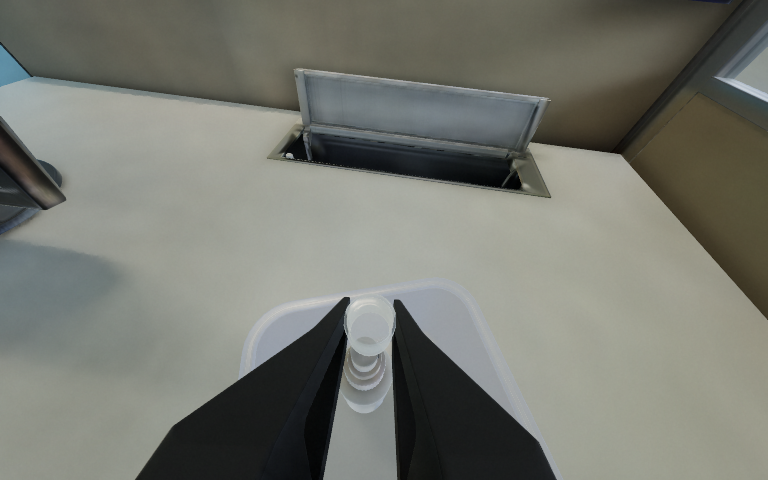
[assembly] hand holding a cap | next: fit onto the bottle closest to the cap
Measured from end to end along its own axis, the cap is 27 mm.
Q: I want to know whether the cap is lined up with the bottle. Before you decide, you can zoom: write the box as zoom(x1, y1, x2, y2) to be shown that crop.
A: zoom(310, 270, 420, 380)
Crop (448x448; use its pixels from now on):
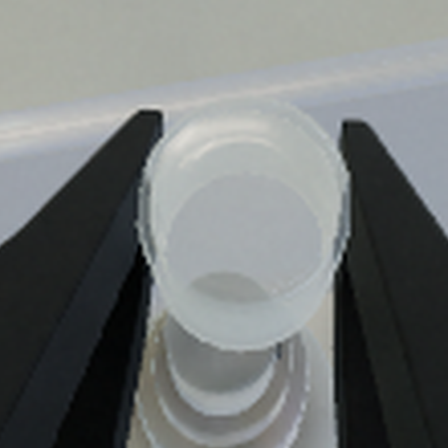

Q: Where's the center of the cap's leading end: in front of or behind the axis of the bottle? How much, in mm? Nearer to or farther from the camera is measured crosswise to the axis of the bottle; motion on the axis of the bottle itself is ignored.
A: behind, 7.8 mm

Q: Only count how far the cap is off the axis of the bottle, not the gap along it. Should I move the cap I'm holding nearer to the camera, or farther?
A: I should move it nearer.

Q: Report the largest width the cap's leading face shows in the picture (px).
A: 188 px

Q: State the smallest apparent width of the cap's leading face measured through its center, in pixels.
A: 177 px

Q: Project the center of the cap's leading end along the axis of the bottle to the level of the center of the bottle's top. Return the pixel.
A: (244, 259)

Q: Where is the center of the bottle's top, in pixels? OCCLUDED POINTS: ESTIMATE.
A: (222, 327)

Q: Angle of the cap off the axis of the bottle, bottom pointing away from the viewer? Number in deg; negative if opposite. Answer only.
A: 7

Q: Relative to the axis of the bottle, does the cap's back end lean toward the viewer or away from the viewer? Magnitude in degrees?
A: toward, 7°

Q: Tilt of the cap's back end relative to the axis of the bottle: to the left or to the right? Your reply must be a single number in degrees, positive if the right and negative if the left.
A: -1

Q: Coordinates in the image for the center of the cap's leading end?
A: (244, 253)

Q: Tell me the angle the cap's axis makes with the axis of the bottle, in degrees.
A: 7°
